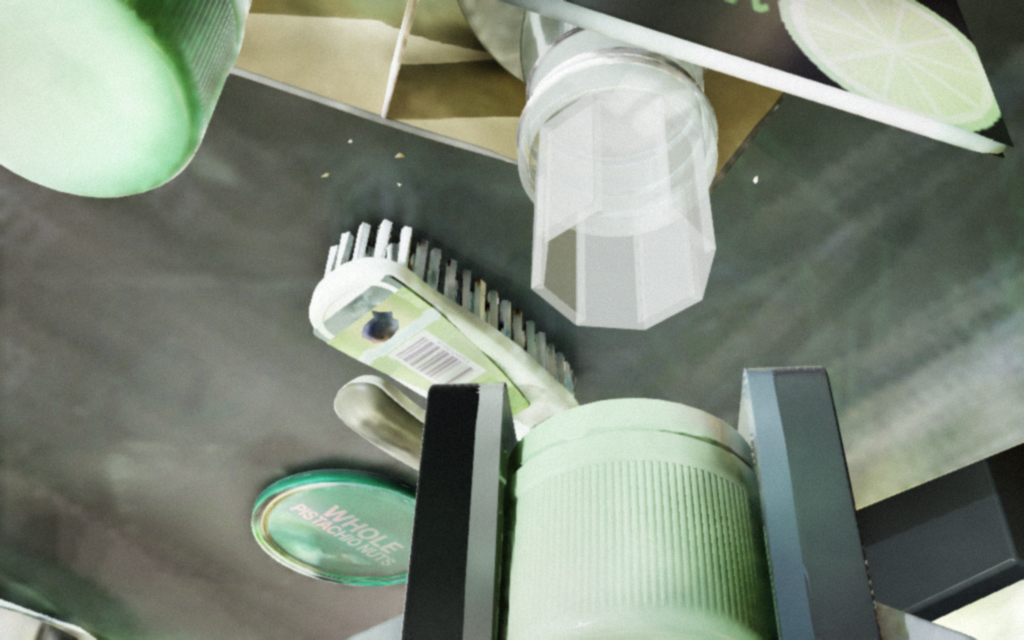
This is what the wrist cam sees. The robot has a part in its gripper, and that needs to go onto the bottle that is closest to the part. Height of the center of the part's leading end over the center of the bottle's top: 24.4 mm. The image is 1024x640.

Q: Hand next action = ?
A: Tilt the part's tail end 4° away from the camera, pivoting on its leading end. Shift the part 5.3 mm toward the camera. Then guide it straight on.
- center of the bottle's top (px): (621,269)
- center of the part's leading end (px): (630,483)
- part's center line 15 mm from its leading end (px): (637,619)
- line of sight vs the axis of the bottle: 45°
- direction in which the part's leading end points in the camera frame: [0.04, -0.68, 0.73]
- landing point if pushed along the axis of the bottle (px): (623,302)
